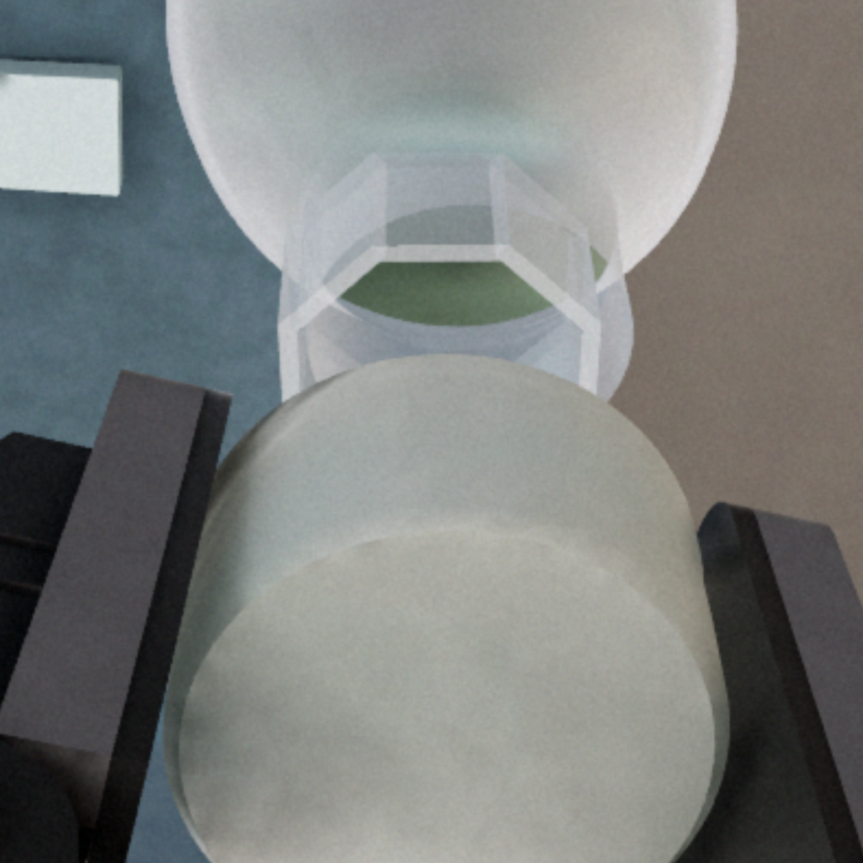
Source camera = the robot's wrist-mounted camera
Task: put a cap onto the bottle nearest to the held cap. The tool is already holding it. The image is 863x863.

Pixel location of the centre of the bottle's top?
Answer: x=440, y=377

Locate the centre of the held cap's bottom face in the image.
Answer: x=443, y=583

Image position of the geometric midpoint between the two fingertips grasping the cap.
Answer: x=439, y=629

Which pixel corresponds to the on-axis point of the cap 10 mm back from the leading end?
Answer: x=446, y=681

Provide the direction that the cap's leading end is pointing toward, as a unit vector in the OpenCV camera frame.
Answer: [-0.04, -0.44, 0.90]

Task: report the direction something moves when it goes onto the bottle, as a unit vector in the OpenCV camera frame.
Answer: [-0.05, -0.60, 0.80]

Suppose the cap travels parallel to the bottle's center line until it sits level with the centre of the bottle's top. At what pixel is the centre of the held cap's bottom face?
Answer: x=434, y=297

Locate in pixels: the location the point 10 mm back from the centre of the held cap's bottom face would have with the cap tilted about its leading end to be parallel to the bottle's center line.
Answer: x=447, y=706

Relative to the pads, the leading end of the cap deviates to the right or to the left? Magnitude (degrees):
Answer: 0°

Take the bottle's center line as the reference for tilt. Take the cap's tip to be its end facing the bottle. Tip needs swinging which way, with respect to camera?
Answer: Toward the camera.

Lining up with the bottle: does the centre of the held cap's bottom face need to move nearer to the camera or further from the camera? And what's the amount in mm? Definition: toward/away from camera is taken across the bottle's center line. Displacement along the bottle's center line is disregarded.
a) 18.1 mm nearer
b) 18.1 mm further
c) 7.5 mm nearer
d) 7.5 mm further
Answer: d

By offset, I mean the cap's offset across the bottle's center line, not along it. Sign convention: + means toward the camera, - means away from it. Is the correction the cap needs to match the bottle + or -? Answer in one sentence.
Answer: The correction is -.
